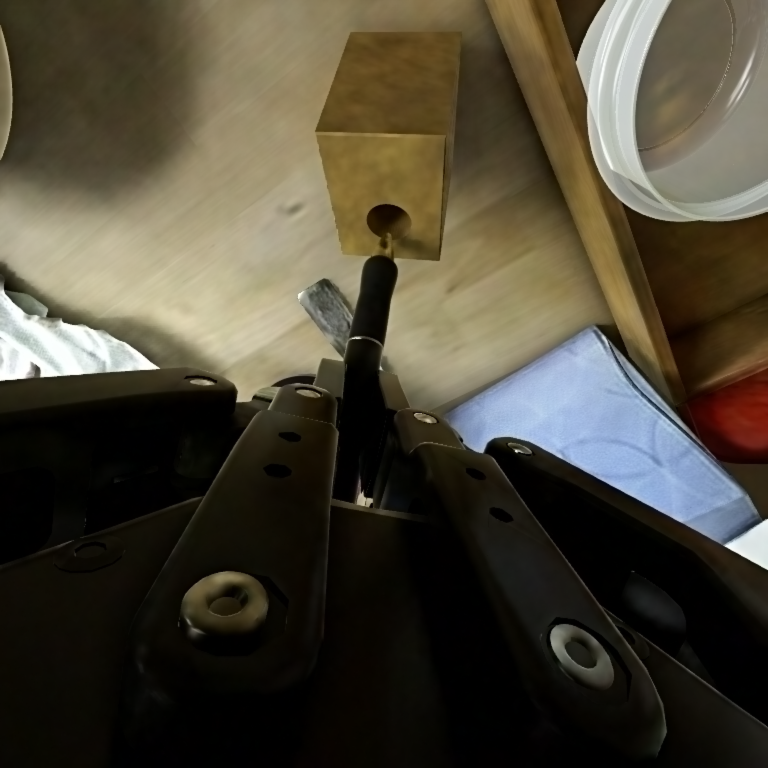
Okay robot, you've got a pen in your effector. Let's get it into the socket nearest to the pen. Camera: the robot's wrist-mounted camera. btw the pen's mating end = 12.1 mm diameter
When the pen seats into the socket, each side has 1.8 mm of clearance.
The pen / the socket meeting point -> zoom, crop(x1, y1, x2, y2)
crop(310, 170, 470, 330)
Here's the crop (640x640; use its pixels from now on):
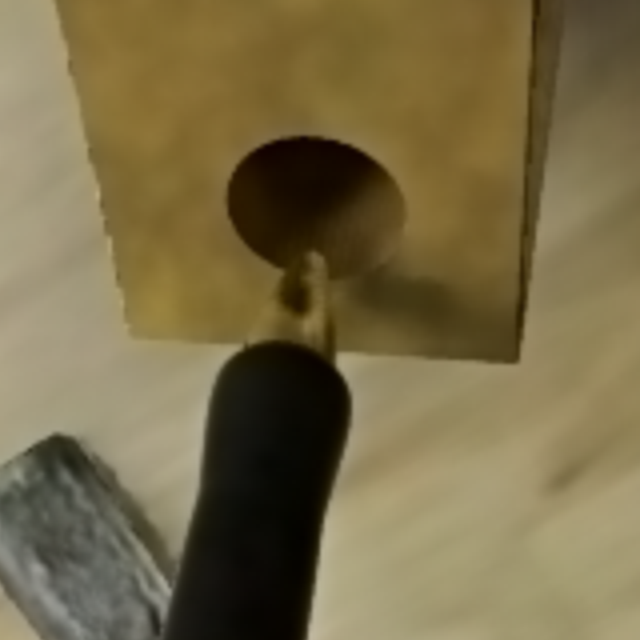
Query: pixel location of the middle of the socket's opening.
(316, 211)
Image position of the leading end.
(310, 261)
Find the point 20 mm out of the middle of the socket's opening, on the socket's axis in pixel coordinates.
(279, 389)
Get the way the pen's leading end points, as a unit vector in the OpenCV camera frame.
[0.15, -0.89, 0.43]
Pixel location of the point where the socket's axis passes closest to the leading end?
(314, 219)
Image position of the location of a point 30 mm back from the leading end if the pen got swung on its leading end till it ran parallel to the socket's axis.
(253, 534)
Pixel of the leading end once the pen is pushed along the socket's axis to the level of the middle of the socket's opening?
(312, 253)
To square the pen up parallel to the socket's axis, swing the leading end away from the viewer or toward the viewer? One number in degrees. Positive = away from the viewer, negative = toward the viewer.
0
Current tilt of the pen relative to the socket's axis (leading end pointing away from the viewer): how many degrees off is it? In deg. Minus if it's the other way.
0
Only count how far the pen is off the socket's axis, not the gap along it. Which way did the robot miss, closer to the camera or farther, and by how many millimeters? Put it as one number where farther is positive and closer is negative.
+4.9 mm
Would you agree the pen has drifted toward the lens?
No
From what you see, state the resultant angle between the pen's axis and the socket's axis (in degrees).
0°
